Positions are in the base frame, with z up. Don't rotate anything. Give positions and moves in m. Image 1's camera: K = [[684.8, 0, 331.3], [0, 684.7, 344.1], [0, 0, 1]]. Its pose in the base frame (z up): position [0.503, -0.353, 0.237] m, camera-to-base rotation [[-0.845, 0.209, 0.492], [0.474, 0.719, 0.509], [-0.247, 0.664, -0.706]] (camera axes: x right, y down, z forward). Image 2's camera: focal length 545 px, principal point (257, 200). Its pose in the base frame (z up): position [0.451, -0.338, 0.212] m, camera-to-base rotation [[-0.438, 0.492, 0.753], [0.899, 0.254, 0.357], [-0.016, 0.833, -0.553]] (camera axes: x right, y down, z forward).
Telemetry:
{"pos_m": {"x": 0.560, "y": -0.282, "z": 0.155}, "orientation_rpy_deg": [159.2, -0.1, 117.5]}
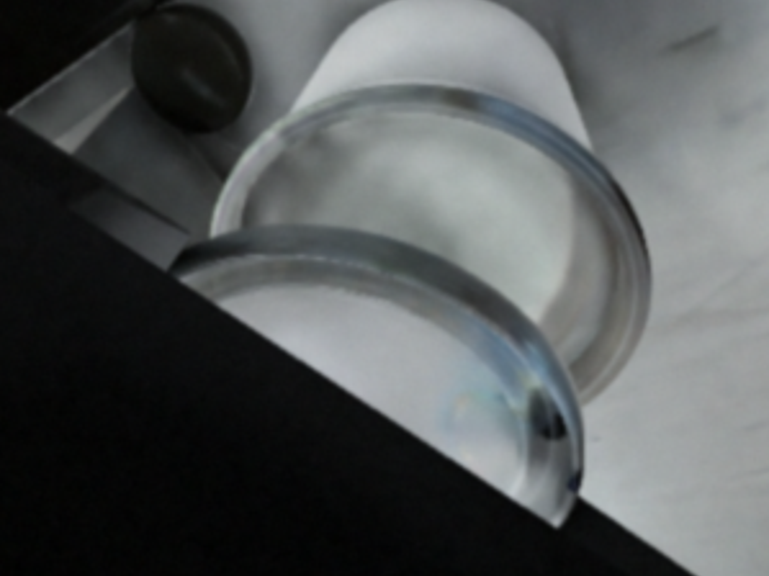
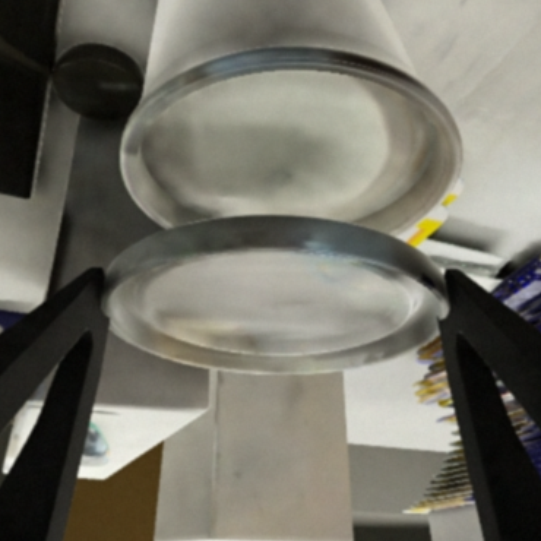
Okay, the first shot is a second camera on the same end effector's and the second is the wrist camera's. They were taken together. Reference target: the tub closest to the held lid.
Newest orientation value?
[159.2, -0.1, 117.5]
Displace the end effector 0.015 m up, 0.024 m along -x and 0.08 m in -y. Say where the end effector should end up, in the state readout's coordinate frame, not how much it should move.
{"x": 0.536, "y": -0.362, "z": 0.170}
